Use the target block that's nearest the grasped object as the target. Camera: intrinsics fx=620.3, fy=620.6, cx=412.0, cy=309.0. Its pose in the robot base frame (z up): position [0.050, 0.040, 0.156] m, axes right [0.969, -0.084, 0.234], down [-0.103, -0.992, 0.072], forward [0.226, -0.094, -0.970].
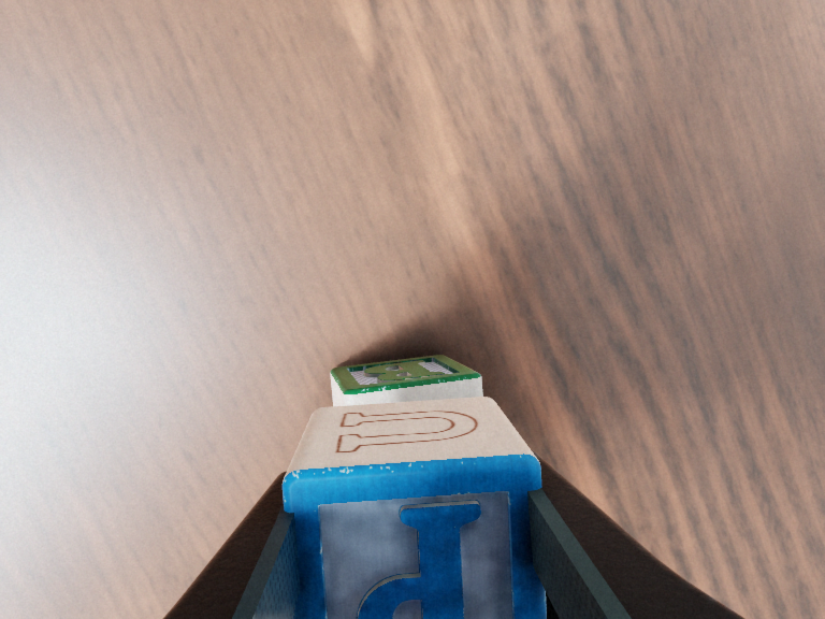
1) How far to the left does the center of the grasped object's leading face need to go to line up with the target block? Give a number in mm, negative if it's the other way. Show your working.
Leading end at x=408, y=489, target block at x=421, y=452
Gap along the axis ≈ 27.6 mm
Pushed straight on, it lands at x=378, y=443
Its miss has a component of 42.9 px to the left
Scale that way ≈ 4.63 px/mm
Offset = 42.9 / 4.63 = 9.3 mm
Final answer: -9.3
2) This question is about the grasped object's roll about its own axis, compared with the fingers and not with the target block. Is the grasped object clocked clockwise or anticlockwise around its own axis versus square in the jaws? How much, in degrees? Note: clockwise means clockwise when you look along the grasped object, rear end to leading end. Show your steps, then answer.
Across its leading end, its midline runs from x=316, y=496 to x=499, y=483
Square in the fingers, that would run from x=317, y=498 to x=499, y=481
So it's rolled about 1° clockwise
Final answer: 1° clockwise
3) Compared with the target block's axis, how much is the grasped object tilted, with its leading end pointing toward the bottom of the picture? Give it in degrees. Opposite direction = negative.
-1
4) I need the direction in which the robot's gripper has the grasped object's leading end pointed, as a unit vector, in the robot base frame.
[0.19, 0.01, -0.98]
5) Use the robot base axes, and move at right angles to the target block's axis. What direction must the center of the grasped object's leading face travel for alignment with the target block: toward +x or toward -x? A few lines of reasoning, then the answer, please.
Move to the right ≈ 9.3 mm, along [1.00, -0.09, 0.00]
Move toward the bottom of the picture ≈ 2.5 mm, along [-0.09, -1.00, 0.00]
x: 9.3 × 1.0 + 2.5 × -0.09 = 9.1 mm
Final answer: +x
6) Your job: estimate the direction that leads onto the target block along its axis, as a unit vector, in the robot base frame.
[0.00, 0.00, -1.00]
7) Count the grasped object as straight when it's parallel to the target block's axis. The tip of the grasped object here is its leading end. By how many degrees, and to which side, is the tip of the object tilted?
11° to the right
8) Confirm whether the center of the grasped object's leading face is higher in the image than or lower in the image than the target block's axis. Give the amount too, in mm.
2.5 mm higher
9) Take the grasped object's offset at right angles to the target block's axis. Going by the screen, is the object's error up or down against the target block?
The error is up on the screen.
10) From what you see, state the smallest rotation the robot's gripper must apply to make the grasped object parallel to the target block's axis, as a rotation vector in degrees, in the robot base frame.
[0, 11, 0]
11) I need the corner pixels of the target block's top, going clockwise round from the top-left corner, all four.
x=344, y=391, x=483, y=372, x=493, y=509, x=358, y=534
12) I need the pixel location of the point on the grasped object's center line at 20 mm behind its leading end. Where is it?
x=414, y=547
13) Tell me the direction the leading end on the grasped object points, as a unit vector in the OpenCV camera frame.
[-0.05, -0.10, 0.99]
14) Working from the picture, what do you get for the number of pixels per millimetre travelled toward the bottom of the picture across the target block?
4.6
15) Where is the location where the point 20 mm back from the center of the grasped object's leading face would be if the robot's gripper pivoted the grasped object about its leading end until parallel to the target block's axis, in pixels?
x=442, y=542
